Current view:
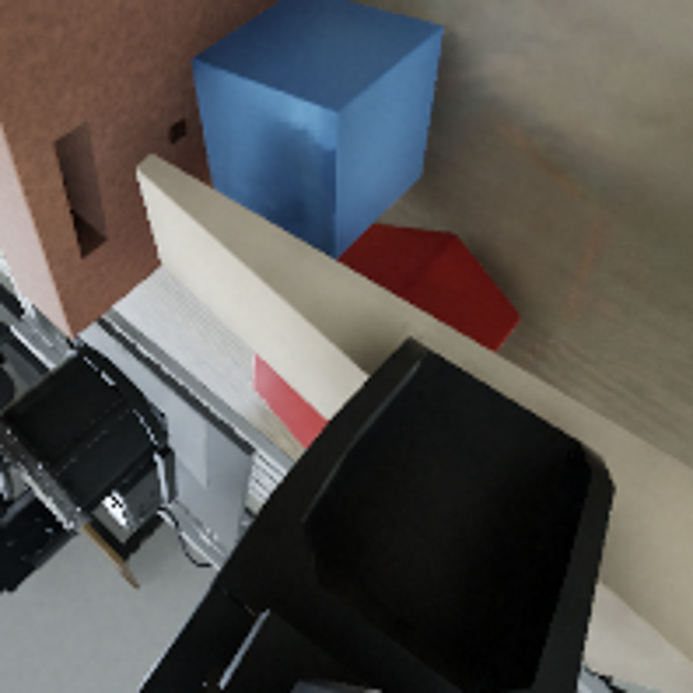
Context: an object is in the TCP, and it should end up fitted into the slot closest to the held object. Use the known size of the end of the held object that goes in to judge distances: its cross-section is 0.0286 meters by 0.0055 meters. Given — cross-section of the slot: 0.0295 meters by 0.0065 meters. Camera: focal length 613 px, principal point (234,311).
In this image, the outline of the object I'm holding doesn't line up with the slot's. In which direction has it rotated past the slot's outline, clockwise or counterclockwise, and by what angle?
Counterclockwise, 8°.
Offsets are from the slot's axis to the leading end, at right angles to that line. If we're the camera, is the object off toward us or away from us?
away from us
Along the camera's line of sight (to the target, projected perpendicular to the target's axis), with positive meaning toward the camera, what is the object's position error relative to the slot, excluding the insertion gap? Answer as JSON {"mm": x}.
{"mm": -1.6}
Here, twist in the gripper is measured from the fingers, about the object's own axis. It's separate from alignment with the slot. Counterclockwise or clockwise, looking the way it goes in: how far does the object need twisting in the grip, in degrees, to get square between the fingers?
clockwise, 8 degrees
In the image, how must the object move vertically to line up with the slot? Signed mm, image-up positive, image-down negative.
-5.3 mm
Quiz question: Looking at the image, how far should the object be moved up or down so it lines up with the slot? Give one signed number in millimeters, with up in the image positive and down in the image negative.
-5.3 mm
